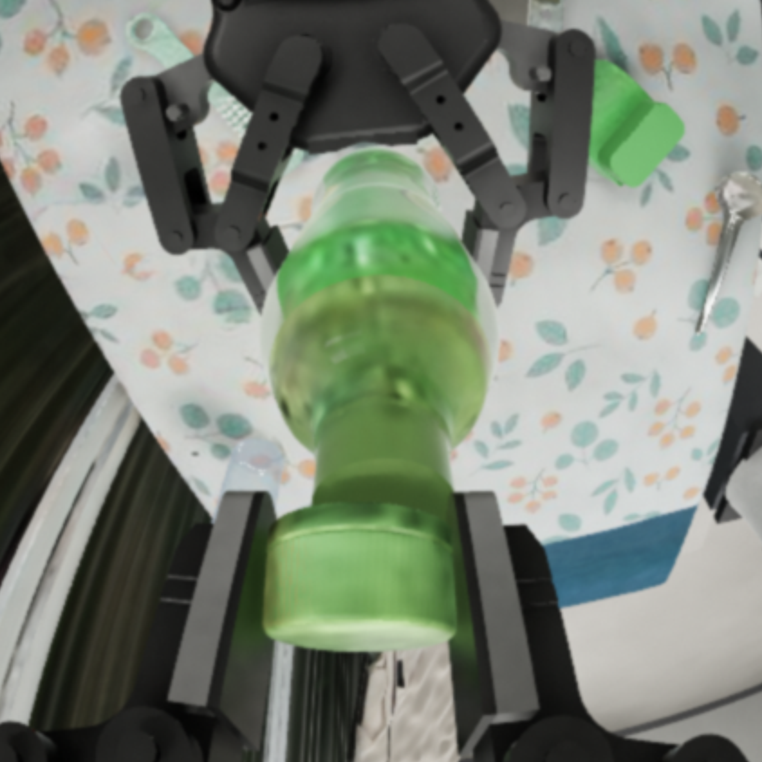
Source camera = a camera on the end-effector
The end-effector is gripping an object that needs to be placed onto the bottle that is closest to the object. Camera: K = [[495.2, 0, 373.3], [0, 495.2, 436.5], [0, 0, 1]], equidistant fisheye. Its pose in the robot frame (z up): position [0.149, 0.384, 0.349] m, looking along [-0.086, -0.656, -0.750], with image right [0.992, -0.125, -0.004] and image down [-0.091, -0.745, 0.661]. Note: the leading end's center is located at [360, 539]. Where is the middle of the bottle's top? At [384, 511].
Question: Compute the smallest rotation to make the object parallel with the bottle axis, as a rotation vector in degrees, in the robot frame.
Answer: [-16, 2, 0]
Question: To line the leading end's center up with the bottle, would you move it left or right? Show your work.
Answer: Leading end at [360, 539], bottle at [384, 511]
Gap along the axis ≈ 6.1 mm
Pushed straight on, it lands at [361, 511]
Its miss has a component of 22.7 px left
Scale that way ≈ 5.78 px/mm
Offset = 22.7 / 5.78 = 3.9 mm
=> right
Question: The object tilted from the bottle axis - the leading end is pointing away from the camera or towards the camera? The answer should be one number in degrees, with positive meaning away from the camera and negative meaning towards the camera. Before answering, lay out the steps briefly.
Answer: Leading end at [360, 539]
10 mm back along its center line: [359, 598]
If it were straight, that would be at [359, 591]
The difference has a component of 8.8 px away from the camera
At about 3.21 px/mm, that's 8.8 / 3.21 = 2.7 mm
Its rear end leans asin(2.7 / 10) = 16° that way, so its leading end points towards the camera
=> -16
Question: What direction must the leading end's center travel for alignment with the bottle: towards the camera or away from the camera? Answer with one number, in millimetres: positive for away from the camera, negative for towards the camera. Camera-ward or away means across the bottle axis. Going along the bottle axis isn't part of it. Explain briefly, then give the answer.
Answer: Leading end at [360, 539], bottle at [384, 511]
Gap along the axis ≈ 6.1 mm
Pushed straight on, it lands at [361, 511]
Its miss has a component of 0.7 px away from the camera
Scale that way ≈ 3.7 px/mm
Offset = 0.7 / 3.7 = 0.2 mm
=> -0.2
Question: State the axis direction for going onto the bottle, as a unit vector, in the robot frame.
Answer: [0.00, 0.00, -1.00]
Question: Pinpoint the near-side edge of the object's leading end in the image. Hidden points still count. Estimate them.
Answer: [358, 500]
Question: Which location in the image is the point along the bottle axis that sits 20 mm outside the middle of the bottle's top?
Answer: [385, 613]
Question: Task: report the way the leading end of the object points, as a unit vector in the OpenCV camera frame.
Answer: [0.00, -0.84, 0.54]
